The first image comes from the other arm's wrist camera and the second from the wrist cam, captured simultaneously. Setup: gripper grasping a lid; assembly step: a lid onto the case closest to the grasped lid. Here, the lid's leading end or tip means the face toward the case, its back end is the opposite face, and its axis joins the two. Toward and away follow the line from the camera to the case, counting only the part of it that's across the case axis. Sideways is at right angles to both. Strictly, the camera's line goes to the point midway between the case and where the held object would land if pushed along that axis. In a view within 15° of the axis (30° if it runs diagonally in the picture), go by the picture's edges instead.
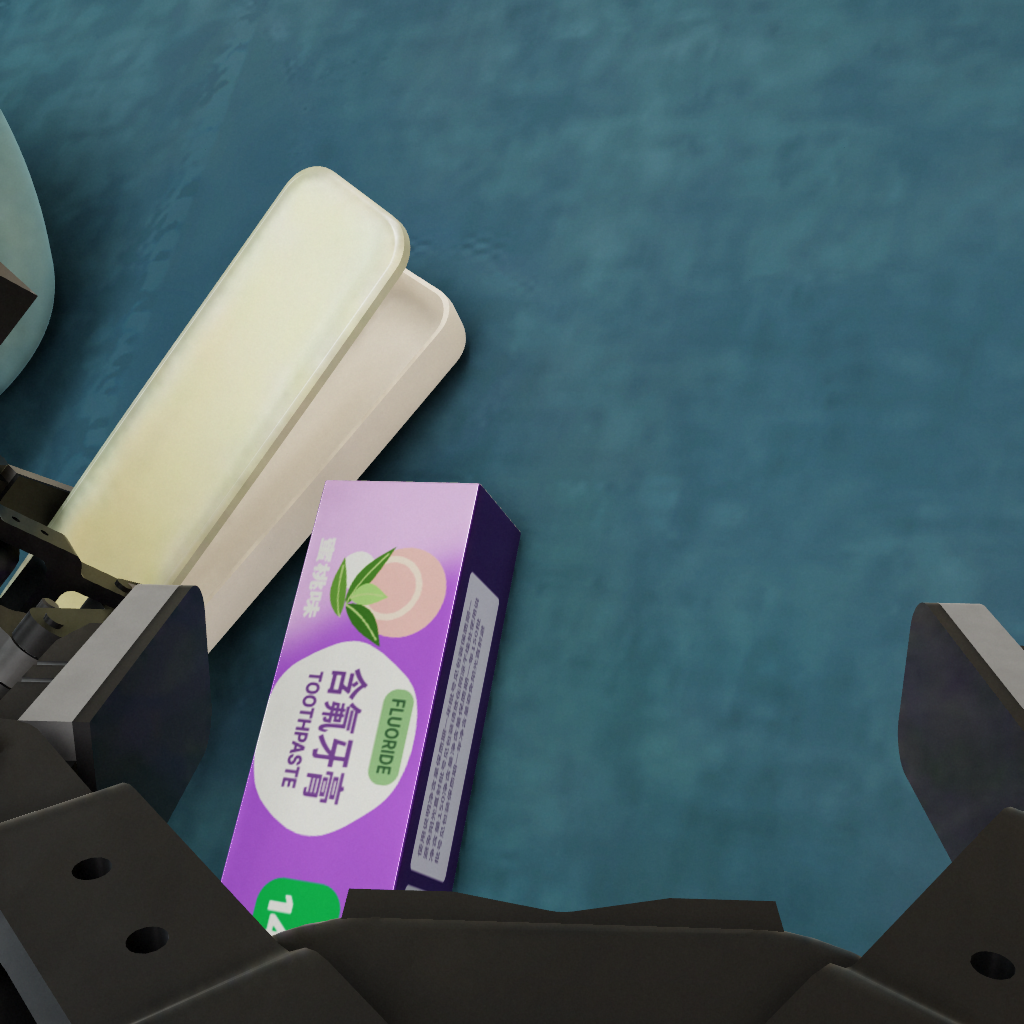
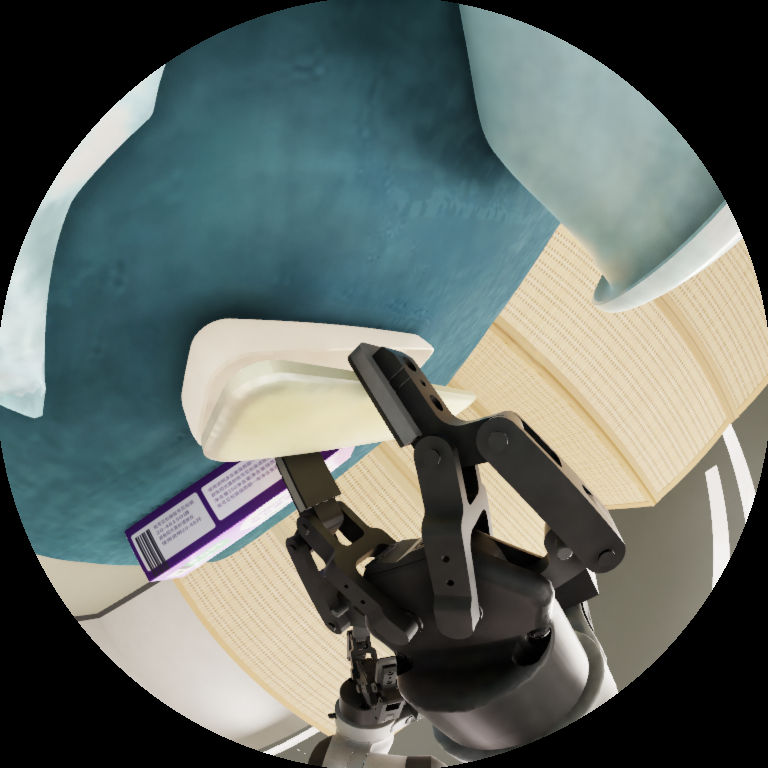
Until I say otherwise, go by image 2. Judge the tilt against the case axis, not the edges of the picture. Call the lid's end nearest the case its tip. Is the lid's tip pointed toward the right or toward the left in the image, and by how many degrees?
Toward the right, 13°
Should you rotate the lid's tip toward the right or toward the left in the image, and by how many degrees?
Toward the left, 13°
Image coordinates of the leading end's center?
[393, 411]
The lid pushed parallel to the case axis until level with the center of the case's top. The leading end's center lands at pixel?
[362, 379]
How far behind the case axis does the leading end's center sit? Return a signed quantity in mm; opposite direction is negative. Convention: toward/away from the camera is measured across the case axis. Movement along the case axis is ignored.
0
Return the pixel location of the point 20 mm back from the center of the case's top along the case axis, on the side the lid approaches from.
[385, 403]
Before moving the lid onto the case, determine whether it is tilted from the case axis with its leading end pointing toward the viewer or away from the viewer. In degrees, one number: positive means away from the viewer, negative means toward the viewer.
7
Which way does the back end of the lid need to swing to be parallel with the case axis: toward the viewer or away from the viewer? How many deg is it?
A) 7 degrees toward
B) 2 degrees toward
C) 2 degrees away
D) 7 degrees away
D
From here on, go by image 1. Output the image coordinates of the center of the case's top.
[235, 484]
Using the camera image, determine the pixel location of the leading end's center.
[191, 450]
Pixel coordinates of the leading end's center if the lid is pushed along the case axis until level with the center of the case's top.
[234, 485]
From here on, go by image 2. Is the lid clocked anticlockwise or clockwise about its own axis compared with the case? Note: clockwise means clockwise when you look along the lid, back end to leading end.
Clockwise
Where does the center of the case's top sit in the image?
[362, 379]
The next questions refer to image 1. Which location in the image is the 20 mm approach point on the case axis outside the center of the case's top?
[203, 458]
